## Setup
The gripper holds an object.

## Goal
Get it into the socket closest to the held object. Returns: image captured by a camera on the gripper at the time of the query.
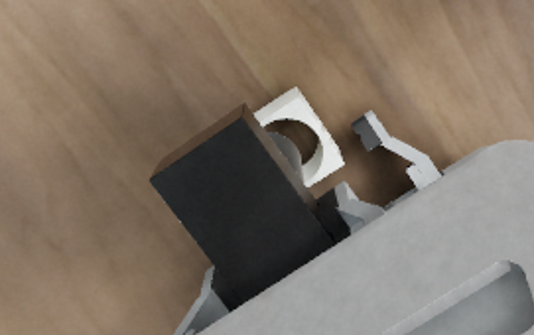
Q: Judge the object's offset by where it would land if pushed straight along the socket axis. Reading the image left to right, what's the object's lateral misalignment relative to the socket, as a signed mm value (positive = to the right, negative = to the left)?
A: -10.1 mm
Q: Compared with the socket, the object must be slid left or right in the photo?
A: Right
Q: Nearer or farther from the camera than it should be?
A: farther
